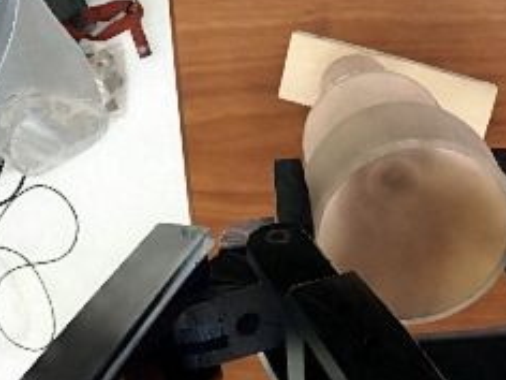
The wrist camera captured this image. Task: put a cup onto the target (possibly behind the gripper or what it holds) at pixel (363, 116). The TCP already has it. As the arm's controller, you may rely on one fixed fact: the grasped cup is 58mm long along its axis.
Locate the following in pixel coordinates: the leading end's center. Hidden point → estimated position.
(374, 137)

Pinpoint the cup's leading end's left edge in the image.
(302, 141)

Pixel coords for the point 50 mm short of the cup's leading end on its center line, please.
(409, 222)

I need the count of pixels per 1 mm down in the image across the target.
2.9

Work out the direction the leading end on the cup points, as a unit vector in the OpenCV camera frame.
[-0.03, -0.47, 0.88]

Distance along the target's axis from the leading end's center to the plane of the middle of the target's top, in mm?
Unclear when looking along the axis: about 29 to 54 mm. A look from the side would help.

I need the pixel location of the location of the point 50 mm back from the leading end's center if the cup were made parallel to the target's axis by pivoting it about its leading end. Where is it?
(349, 181)

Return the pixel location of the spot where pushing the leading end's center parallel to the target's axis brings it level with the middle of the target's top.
(385, 118)

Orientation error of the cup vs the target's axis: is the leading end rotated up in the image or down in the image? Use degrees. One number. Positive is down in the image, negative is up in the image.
-11

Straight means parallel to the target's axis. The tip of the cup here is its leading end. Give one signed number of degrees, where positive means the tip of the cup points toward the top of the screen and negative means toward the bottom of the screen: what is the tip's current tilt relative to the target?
11

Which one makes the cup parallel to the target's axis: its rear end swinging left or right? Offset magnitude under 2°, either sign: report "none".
Left
